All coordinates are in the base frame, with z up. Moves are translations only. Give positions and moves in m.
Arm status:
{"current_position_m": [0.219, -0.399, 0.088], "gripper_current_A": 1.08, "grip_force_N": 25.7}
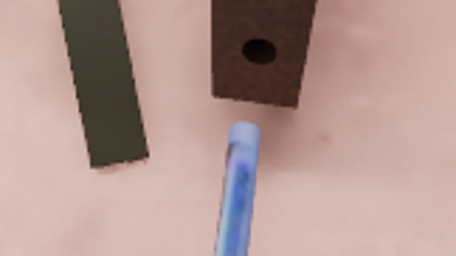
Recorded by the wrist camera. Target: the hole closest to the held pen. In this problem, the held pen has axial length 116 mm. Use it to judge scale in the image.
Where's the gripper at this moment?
[0.219, -0.399, 0.088]
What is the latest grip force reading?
25.7 N
